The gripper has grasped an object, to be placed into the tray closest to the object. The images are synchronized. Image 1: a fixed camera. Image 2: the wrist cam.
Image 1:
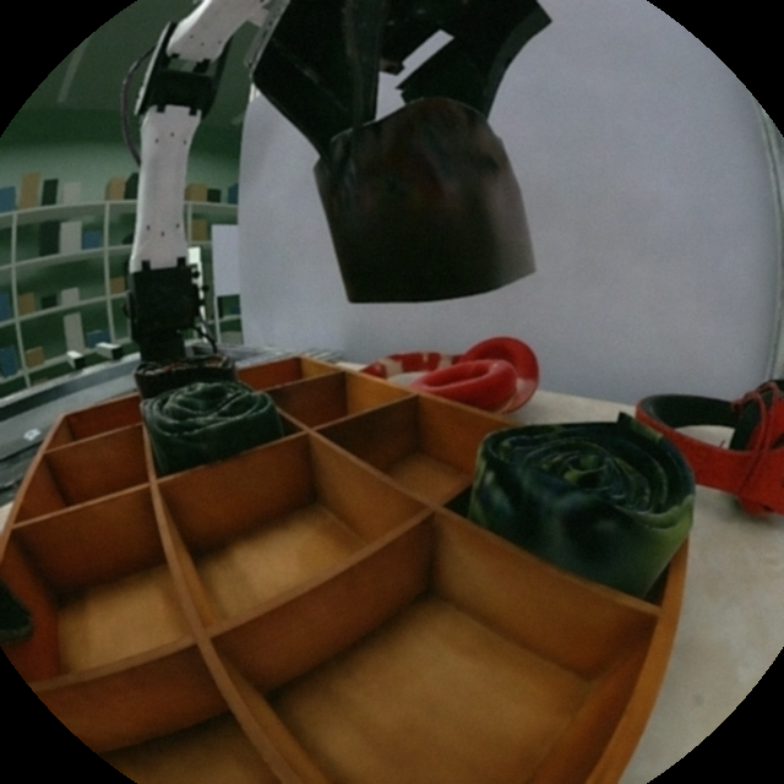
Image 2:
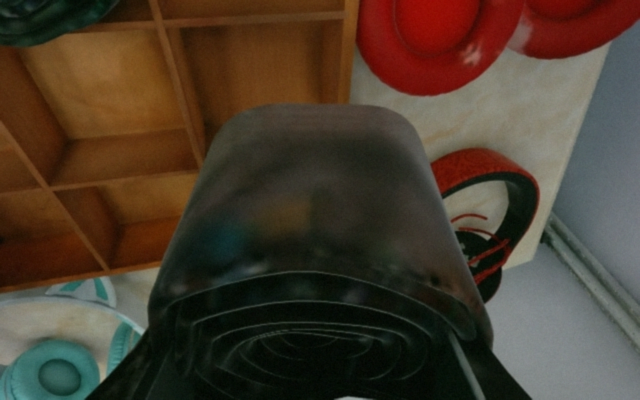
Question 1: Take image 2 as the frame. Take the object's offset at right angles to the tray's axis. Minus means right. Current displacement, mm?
-10.6 mm
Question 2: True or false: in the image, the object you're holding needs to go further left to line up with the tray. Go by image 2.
True
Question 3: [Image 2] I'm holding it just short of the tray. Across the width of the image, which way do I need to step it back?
To the left.
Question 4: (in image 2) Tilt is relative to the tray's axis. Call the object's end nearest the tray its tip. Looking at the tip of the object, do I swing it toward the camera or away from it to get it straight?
Toward
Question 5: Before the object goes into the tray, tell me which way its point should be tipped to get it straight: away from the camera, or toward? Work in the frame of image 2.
Toward
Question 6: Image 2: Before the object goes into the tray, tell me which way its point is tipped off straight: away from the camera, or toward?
Away
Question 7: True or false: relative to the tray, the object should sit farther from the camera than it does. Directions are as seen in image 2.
False
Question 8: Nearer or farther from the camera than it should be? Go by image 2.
farther
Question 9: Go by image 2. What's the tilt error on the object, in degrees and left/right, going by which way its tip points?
12° right
